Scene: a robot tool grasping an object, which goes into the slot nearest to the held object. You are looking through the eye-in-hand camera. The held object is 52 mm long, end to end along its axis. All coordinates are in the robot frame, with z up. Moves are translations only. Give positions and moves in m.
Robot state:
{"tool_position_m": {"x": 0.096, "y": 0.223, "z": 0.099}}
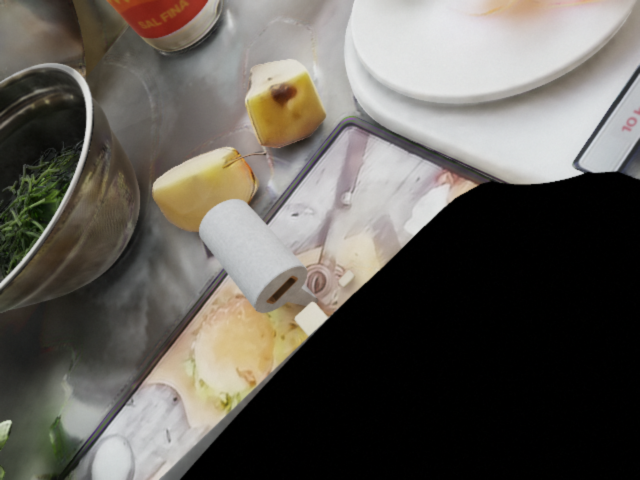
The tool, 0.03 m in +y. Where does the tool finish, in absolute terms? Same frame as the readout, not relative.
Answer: {"x": 0.096, "y": 0.253, "z": 0.099}
